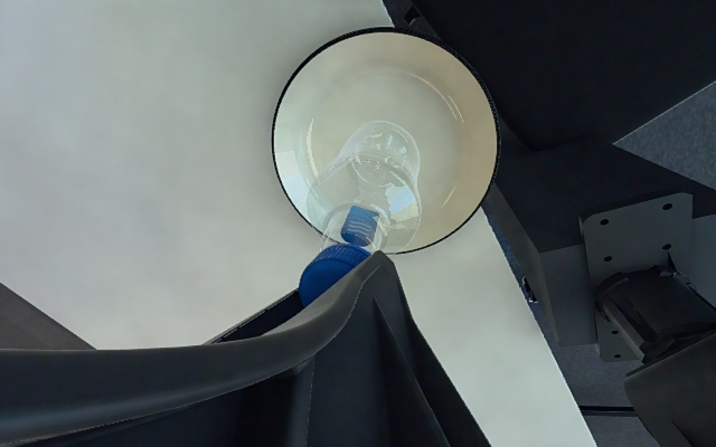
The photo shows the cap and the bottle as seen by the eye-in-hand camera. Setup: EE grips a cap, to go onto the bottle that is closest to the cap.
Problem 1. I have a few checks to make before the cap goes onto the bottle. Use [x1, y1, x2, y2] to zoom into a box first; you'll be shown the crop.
[280, 200, 410, 330]
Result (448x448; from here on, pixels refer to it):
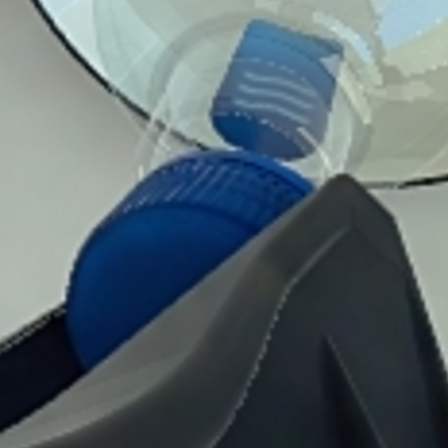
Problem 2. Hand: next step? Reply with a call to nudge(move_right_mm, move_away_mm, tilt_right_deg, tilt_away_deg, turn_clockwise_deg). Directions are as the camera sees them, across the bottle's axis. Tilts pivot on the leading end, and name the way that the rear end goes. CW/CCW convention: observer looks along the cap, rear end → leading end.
nudge(-3.6, -6.1, 10, 10, 0)
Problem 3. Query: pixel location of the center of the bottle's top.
(233, 186)
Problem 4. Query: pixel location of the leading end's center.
(236, 266)
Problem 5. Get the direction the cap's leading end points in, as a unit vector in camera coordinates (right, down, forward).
[0.29, -0.30, 0.91]
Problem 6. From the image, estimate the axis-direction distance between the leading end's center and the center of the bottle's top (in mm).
7.2
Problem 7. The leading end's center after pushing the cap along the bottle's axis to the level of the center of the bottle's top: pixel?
(248, 229)
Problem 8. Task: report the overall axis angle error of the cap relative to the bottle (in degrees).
14.3
